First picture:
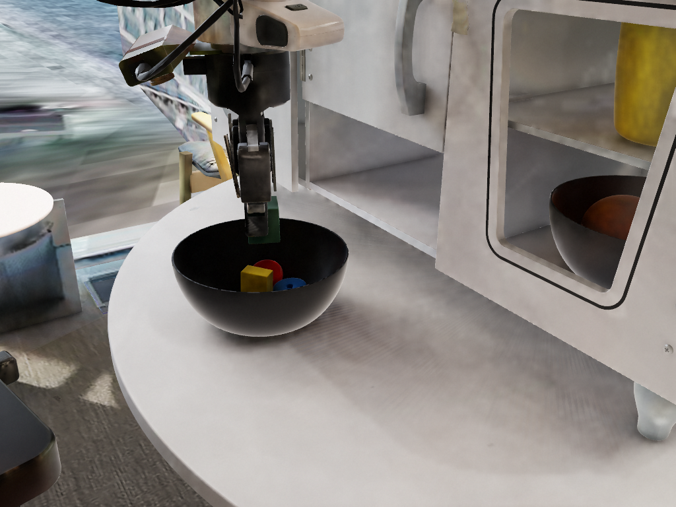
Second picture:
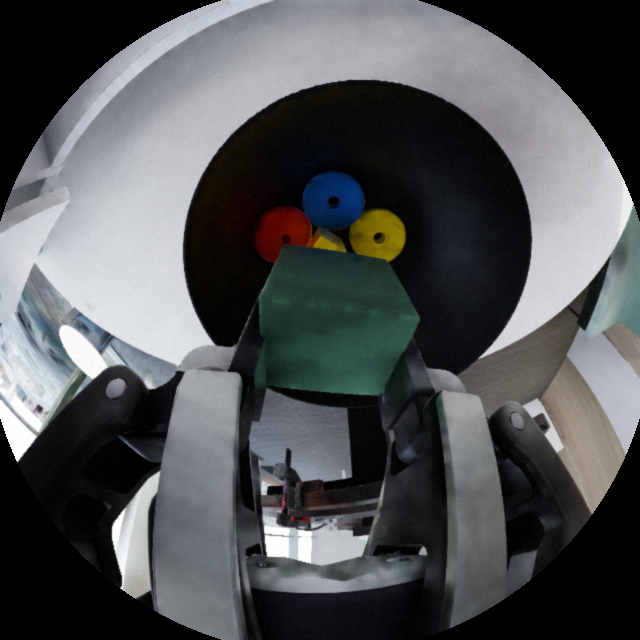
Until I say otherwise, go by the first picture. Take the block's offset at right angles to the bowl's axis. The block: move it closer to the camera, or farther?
Closer

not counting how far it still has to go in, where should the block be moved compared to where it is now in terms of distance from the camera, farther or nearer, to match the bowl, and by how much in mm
nearer, 22 mm

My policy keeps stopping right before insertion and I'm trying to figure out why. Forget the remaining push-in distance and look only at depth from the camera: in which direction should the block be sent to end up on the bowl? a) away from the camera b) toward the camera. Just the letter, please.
b

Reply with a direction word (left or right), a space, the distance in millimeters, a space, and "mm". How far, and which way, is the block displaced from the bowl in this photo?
right 3 mm

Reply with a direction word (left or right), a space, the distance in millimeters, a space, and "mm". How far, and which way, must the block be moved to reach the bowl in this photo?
left 3 mm

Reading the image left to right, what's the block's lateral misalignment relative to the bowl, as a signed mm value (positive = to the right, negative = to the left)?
+3 mm
